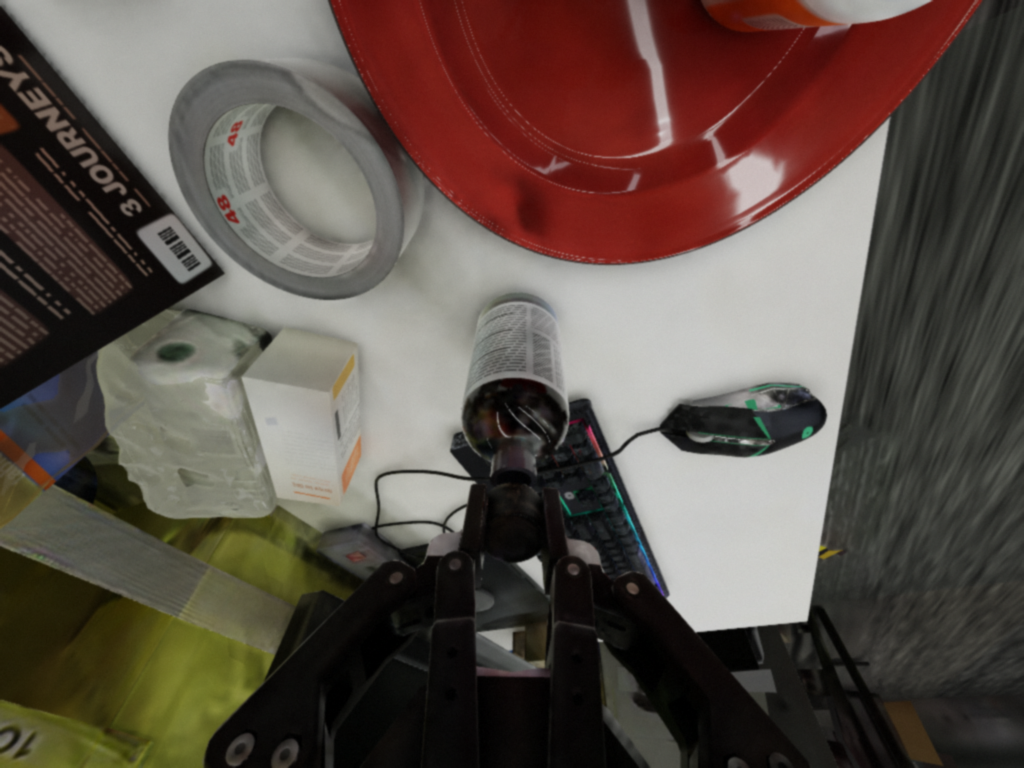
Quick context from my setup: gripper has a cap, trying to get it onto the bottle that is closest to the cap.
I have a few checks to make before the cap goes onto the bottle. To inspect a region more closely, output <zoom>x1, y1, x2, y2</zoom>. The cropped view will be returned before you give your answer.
<zoom>430, 420, 590, 580</zoom>
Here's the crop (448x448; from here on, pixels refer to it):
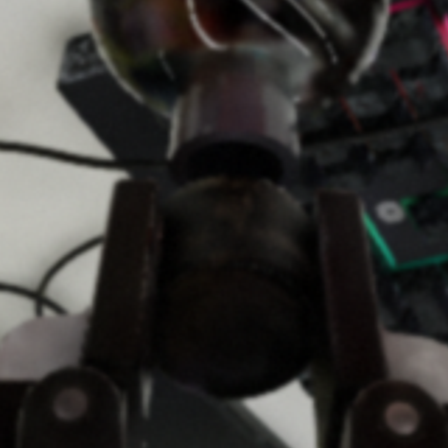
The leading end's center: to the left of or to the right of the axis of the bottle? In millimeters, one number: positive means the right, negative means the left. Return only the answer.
0.0
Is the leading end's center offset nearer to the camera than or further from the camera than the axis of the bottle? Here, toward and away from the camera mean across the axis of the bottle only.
further
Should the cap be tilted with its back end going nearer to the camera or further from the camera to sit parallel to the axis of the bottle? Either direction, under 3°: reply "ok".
further
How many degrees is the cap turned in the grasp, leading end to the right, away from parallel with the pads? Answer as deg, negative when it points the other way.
0
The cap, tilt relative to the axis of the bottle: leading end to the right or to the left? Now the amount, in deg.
1° left
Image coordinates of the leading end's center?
(231, 243)
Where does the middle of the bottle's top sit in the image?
(233, 169)
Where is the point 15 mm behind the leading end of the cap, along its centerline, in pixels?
(231, 308)
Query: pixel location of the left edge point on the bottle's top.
(167, 168)
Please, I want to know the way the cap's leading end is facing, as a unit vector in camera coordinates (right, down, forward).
[0.01, -0.35, 0.94]
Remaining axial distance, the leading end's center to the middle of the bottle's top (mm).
11.6 mm
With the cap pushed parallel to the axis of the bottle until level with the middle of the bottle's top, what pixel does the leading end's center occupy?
(233, 181)
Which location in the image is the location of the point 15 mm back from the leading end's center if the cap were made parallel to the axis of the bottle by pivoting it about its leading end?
(229, 333)
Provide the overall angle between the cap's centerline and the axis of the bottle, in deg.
21
